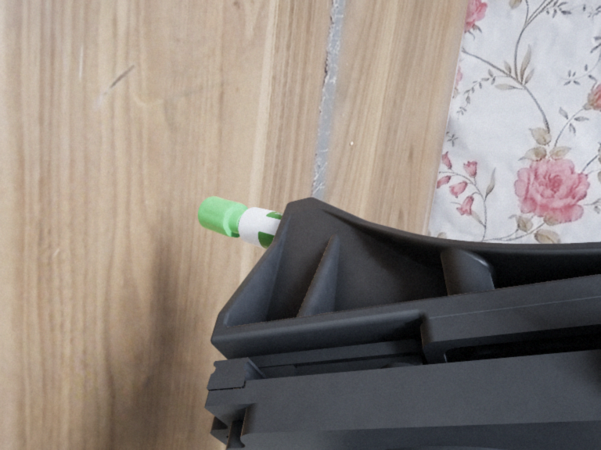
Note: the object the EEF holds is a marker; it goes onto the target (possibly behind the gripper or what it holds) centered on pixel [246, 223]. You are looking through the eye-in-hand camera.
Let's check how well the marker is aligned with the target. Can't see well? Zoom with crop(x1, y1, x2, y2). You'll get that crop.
crop(190, 160, 290, 260)
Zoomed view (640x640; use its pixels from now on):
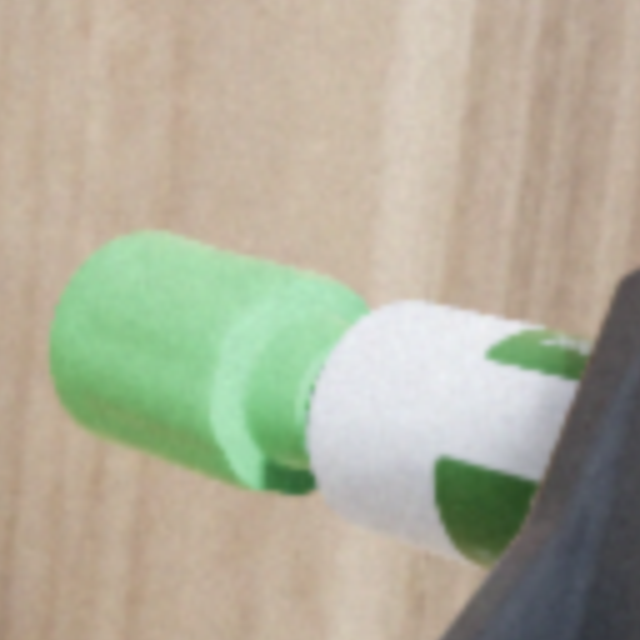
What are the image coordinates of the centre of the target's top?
[358, 405]
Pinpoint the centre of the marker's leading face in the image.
[396, 416]
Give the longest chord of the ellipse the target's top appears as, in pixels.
148 px
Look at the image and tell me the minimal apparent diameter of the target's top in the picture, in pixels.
112 px
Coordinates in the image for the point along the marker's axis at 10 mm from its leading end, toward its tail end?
[488, 441]
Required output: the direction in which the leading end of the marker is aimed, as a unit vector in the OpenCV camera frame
[-0.73, -0.17, 0.66]
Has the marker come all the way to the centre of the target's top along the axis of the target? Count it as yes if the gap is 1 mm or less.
yes
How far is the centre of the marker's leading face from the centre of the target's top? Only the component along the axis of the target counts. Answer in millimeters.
0.6 mm
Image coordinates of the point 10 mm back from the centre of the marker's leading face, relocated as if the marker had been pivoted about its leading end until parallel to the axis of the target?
[487, 444]
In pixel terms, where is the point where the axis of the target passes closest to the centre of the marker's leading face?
[364, 407]
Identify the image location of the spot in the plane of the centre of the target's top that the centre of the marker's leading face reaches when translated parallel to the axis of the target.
[390, 415]
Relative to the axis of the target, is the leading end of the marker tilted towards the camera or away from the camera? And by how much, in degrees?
0°
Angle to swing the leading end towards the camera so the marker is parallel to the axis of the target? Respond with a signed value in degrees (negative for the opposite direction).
0
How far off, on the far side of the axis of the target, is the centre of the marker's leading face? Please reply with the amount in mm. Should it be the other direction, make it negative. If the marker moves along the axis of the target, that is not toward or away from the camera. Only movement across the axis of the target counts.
3.2
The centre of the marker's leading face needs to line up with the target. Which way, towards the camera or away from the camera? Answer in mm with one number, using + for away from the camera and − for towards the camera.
-3.2
